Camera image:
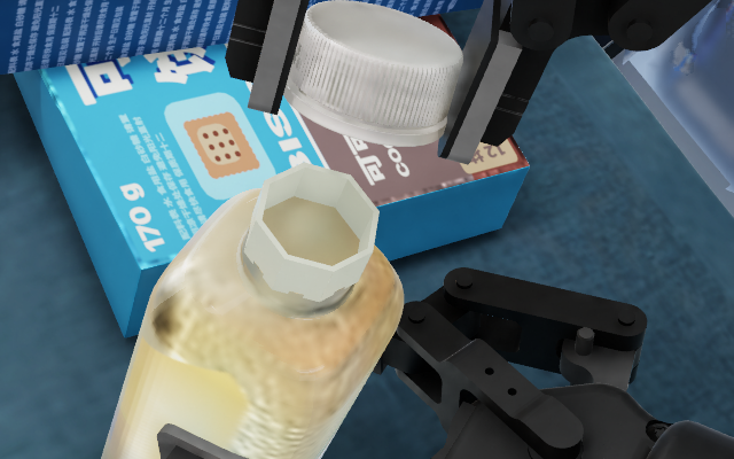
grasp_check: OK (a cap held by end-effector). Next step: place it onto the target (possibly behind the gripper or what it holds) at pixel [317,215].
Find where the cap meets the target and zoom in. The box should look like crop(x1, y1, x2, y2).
crop(160, 0, 560, 400)
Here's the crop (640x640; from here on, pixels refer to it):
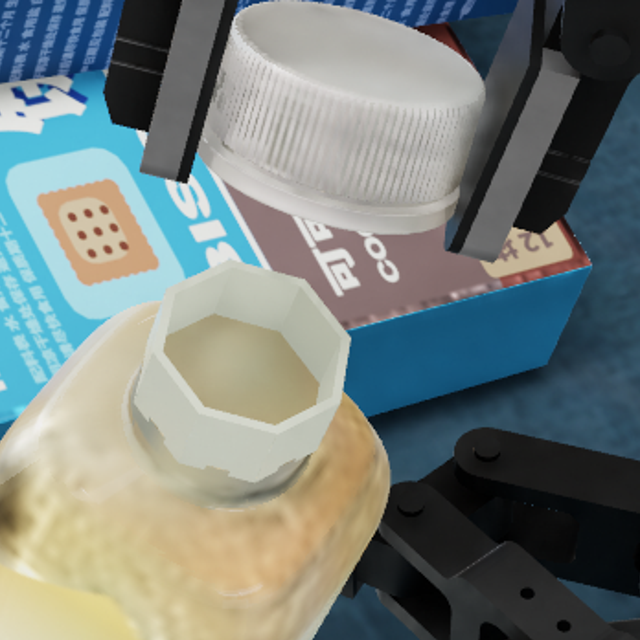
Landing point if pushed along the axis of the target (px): (251, 343)
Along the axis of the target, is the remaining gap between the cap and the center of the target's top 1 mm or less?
No
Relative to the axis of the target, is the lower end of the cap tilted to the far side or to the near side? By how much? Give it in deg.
Near side, 28°
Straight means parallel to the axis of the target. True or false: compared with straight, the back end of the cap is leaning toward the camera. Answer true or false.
false
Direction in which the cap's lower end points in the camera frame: [-0.26, 0.86, 0.44]
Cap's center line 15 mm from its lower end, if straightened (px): (355, 103)
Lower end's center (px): (325, 171)
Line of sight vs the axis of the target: 36°
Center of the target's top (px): (252, 344)
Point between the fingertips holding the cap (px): (334, 144)
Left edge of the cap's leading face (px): (196, 131)
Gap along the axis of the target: 43 mm
